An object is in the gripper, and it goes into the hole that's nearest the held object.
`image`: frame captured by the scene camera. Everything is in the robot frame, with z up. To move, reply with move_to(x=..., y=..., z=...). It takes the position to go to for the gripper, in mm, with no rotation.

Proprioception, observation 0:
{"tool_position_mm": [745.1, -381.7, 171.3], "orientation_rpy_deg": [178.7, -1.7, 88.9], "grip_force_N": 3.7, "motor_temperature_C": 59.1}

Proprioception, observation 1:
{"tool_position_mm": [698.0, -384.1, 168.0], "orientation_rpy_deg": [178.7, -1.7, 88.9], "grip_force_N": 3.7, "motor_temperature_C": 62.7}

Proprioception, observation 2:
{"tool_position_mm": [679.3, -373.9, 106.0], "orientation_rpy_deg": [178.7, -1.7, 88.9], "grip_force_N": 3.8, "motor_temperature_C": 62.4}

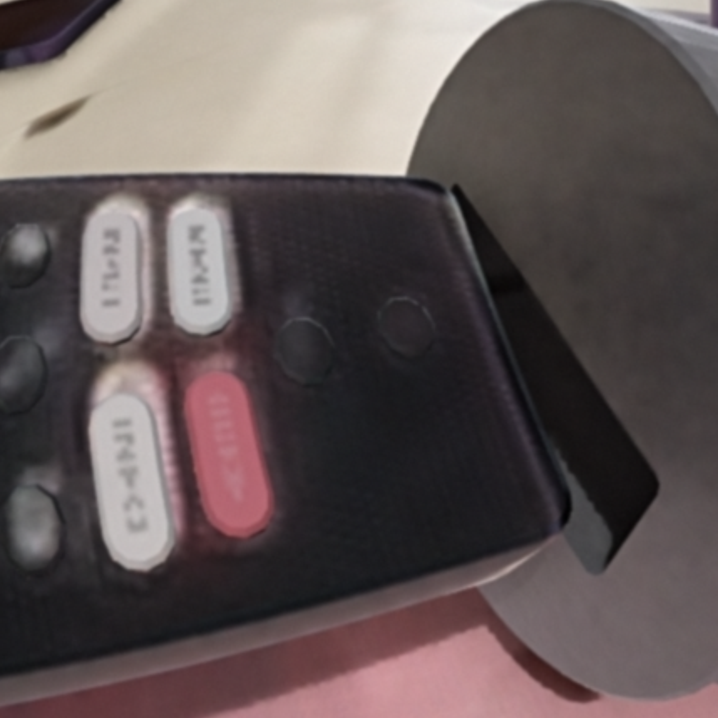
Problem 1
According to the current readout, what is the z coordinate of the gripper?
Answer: 106.0

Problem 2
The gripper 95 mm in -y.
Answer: move_to(x=679.3, y=-468.9, z=106.0)

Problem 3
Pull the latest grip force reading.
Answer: 3.8 N
